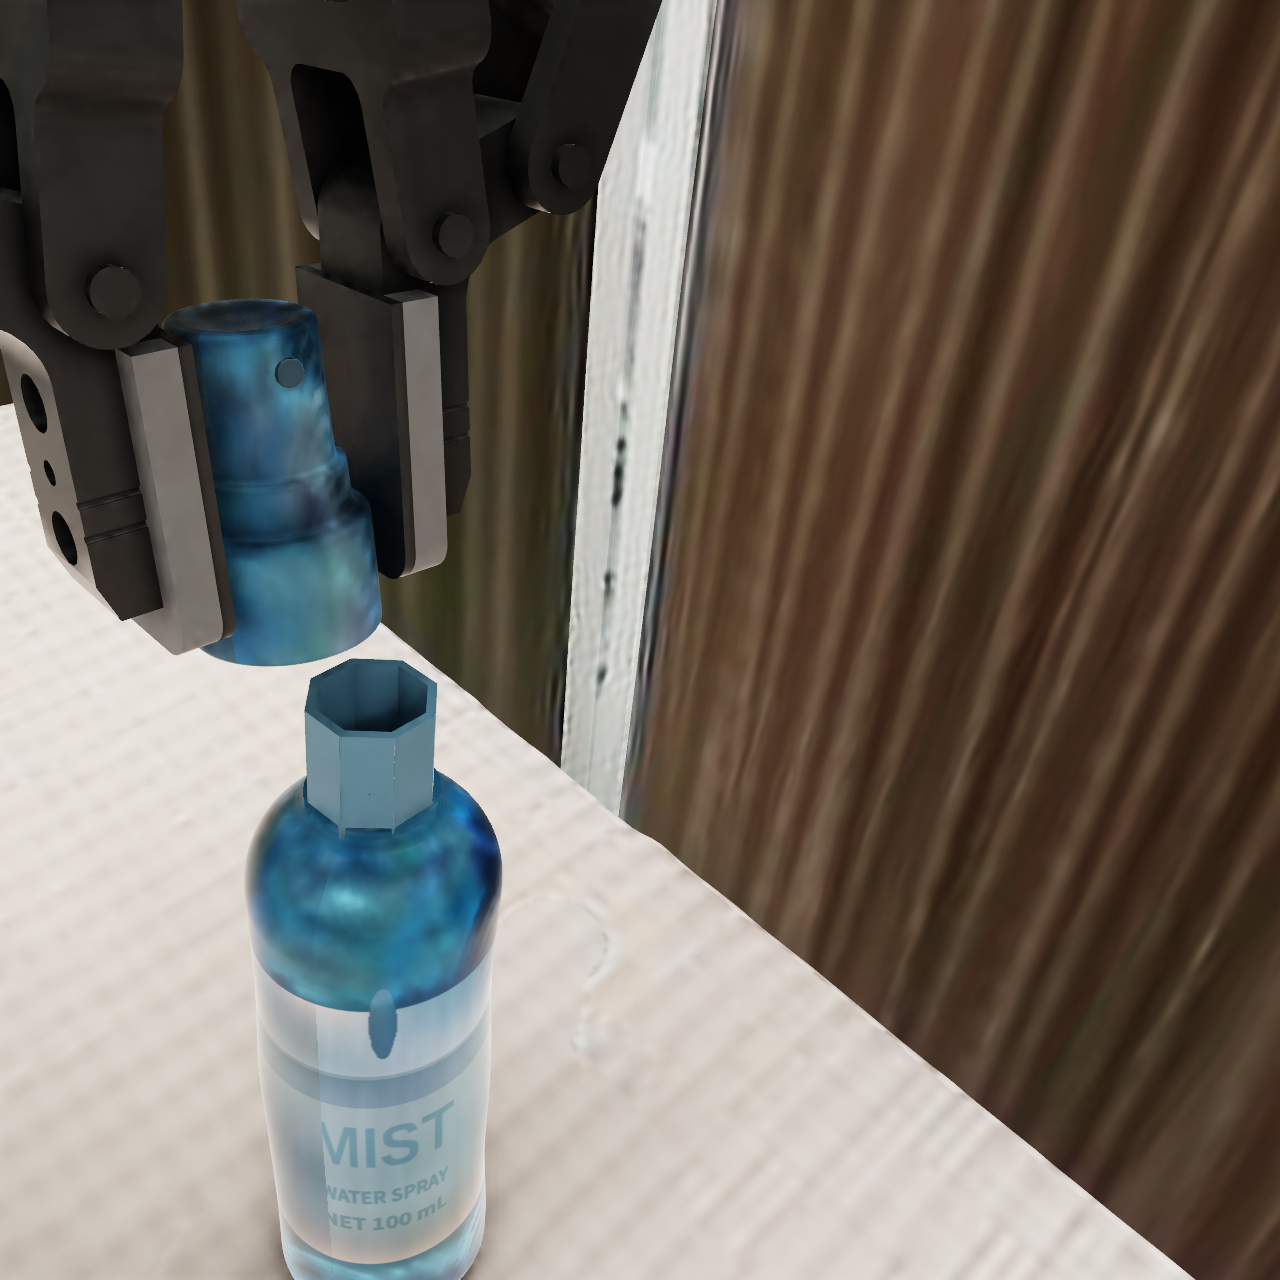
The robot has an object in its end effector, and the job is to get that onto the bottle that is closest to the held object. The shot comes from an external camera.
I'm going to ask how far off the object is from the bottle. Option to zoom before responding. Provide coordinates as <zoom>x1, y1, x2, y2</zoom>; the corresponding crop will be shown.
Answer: <zoom>0, 100, 730, 830</zoom>
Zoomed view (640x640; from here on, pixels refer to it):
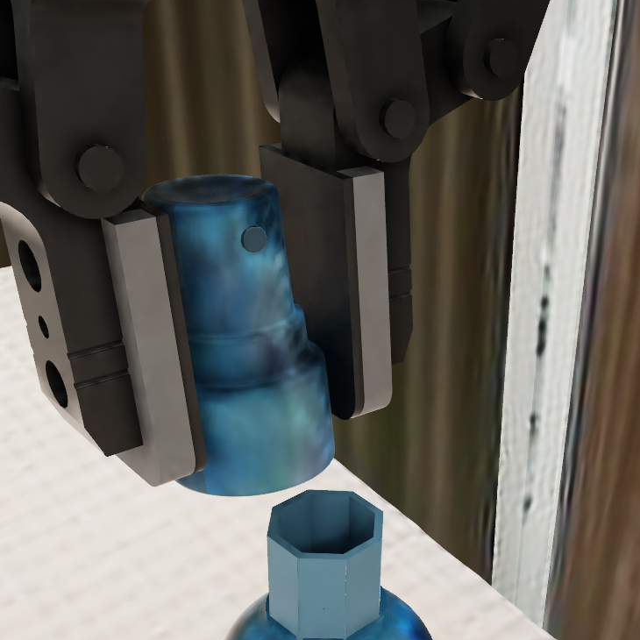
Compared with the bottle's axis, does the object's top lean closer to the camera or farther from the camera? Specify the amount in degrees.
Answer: 7° farther
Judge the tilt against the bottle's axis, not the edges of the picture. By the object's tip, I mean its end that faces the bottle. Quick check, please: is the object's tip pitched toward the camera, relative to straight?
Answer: Yes
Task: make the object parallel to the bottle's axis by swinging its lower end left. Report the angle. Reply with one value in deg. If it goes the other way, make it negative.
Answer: 3
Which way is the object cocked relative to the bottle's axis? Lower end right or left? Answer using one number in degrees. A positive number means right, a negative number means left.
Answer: 3
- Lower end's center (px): (252, 460)
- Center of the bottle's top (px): (326, 522)
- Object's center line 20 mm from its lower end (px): (237, 338)
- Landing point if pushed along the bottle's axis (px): (255, 520)
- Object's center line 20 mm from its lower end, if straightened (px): (245, 344)
